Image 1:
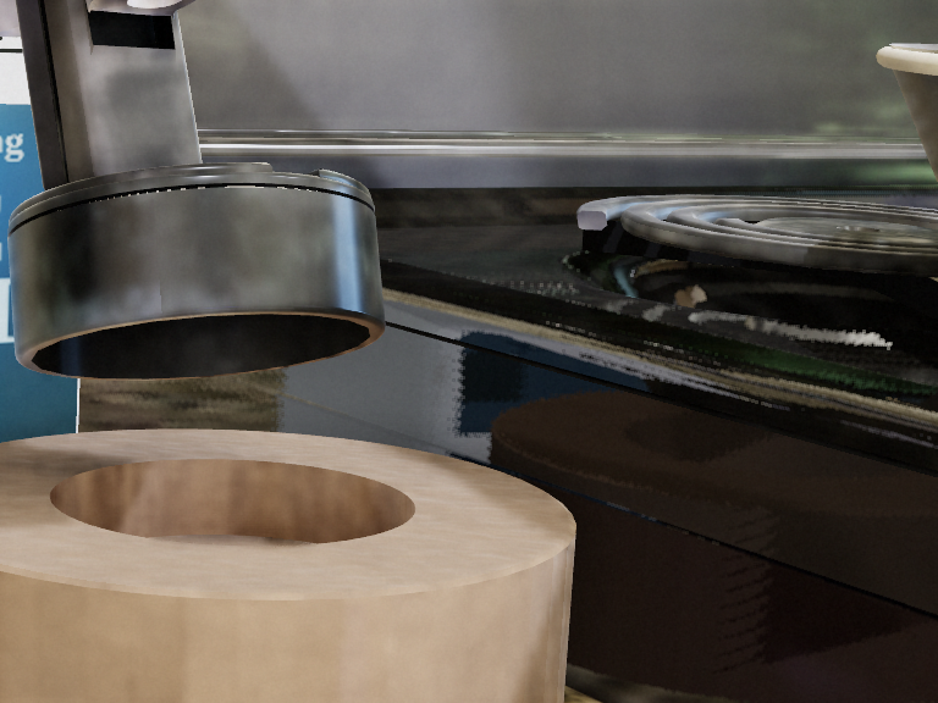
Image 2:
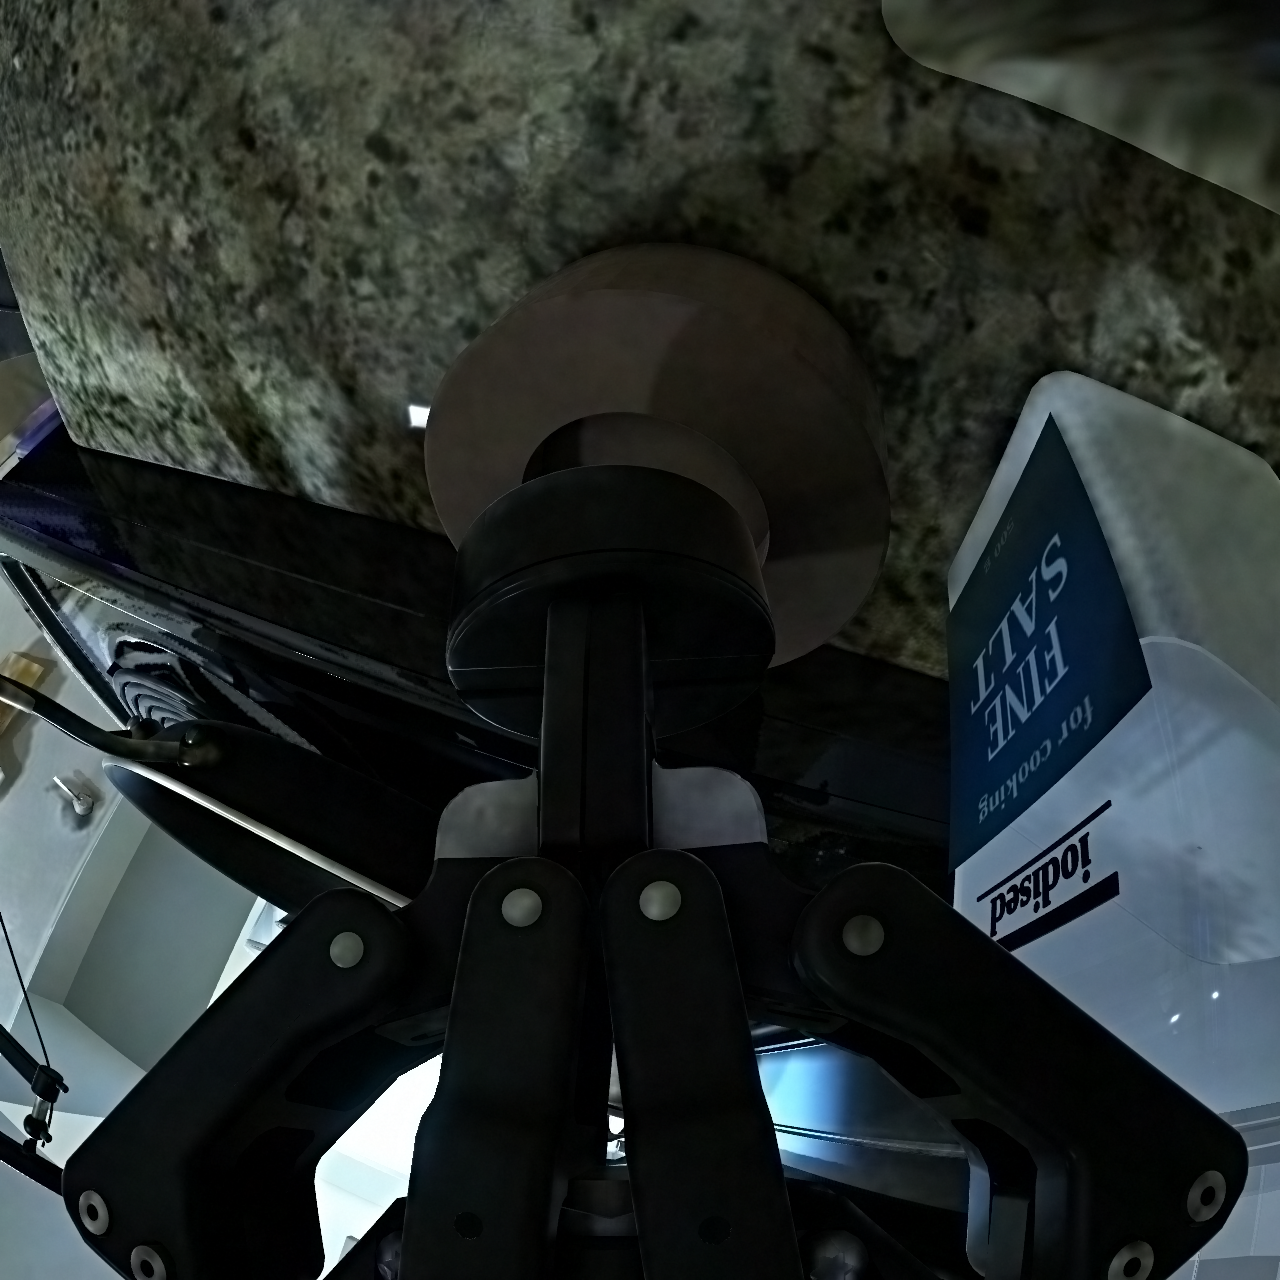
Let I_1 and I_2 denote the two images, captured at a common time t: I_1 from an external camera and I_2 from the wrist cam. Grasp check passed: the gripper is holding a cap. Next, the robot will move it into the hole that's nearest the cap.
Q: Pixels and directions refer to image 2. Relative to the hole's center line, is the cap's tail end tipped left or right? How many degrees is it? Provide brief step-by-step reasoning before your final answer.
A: Leading end at (605, 575)
10 mm back along its center line: (609, 620)
If it were straight, that would be at (589, 615)
The difference has a component of 20.7 px right
At about 5.74 px/mm, that's 20.7 / 5.74 = 3.6 mm
Its tail end leans asin(3.6 / 10) = 21° that way, so its leading end points left
Answer: 21 deg right
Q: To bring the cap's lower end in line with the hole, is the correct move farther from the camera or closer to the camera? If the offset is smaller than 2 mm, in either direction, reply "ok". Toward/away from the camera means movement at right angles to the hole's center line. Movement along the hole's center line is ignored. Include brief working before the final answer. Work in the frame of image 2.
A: Image 2: leading end at (605, 575), hole at (640, 525)
Image 1: leading end at (202, 348), hole at (234, 499)
Let g be the gap along the axis, d the offset away from image 2's camera, and s the offset to the right in image 2
s ≈ -2.4 mm
In image 2 it looks 11.1 mm out along the axis: 0.67 g + 0.74 d + 0.01 s = 11.1
In image 1 it looks 22.4 mm out along the axis: 0.97 g + 0.08 d + 0.22 s = 22.4
Solving: g = 24.2 mm, d = -6.9 mm
Answer: Farther
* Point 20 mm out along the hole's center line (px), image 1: (240, 372)
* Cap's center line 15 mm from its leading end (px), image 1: (195, 251)
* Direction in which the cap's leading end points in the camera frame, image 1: [0.10, 0.98, -0.16]
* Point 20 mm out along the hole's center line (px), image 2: (614, 588)
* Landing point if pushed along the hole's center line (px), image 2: (640, 497)
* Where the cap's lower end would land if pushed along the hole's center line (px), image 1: (196, 505)
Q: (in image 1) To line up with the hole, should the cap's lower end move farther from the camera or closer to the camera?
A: Farther
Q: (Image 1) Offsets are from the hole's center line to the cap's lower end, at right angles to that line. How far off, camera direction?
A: 4.7 mm too close to the camera.
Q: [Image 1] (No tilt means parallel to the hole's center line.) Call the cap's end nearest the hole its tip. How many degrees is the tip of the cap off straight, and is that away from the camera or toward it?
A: 20°, toward the camera
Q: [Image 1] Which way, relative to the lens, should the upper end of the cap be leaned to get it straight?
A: Toward the lens
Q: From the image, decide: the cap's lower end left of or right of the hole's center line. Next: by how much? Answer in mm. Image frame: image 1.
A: 5.8 mm left
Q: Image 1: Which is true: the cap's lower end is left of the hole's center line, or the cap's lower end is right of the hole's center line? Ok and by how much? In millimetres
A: 5.8 mm left
